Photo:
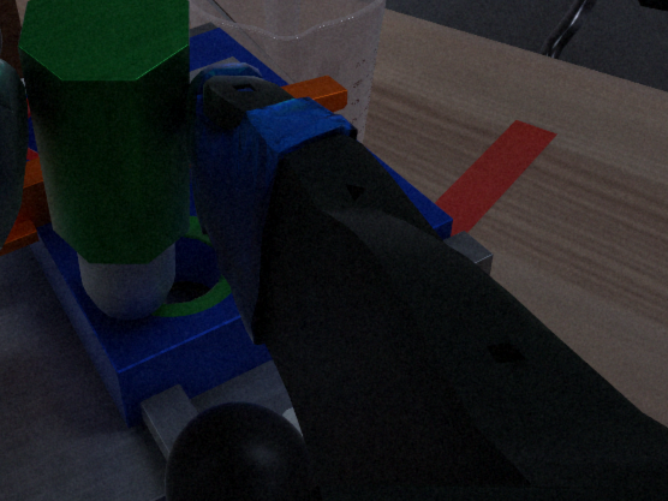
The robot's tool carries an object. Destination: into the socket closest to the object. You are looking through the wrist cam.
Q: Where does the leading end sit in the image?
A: [129, 286]
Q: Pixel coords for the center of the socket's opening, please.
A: [174, 262]
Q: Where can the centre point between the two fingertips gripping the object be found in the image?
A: [112, 66]
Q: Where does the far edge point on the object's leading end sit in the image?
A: [125, 252]
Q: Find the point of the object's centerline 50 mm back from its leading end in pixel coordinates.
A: [112, 94]
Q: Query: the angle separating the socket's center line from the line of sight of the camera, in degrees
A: 45°
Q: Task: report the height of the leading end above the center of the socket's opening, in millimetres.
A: 2.0 mm
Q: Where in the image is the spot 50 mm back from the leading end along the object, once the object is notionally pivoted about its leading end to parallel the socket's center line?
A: [90, 55]
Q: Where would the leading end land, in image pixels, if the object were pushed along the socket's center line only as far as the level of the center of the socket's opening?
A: [130, 294]
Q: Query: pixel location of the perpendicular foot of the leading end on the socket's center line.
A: [173, 255]
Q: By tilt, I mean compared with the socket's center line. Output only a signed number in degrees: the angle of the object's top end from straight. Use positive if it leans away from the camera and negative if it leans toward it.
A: -11
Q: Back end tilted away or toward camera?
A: toward
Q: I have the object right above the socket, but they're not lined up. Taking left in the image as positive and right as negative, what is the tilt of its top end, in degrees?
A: -3°
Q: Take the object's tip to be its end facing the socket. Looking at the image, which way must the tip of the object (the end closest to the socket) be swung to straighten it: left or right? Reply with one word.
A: right
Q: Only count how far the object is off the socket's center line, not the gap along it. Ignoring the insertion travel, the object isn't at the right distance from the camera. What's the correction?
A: Move it farther from the camera.
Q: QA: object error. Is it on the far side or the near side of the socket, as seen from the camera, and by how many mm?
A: Near side, 6.4 mm
